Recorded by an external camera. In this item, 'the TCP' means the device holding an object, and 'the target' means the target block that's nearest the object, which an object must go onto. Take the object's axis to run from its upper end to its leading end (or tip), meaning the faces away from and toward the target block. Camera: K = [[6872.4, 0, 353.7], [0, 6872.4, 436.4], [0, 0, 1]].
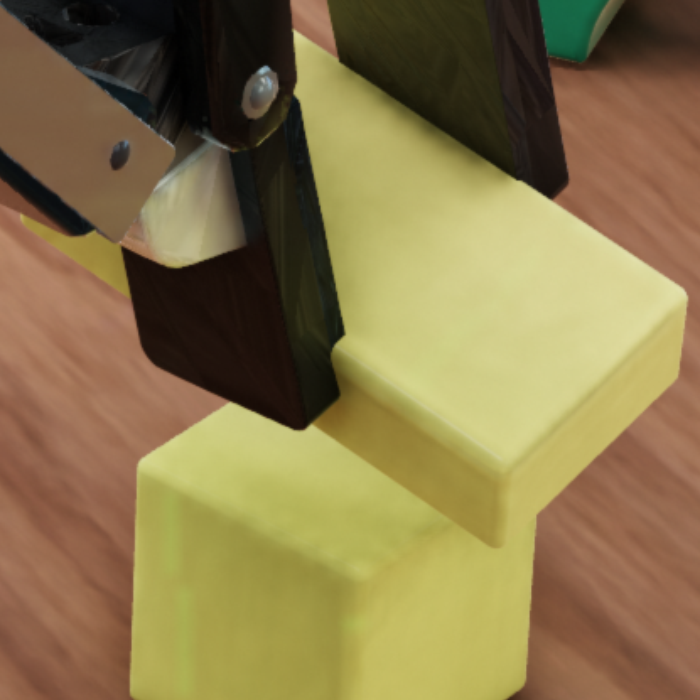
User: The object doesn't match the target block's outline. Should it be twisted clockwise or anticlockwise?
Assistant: clockwise
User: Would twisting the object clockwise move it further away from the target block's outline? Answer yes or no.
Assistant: No
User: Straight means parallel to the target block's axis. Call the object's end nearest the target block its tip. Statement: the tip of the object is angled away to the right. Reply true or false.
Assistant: false
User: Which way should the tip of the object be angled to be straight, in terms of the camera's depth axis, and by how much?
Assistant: Toward the camera, 17°
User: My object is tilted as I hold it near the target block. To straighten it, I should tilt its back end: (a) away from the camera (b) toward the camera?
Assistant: a
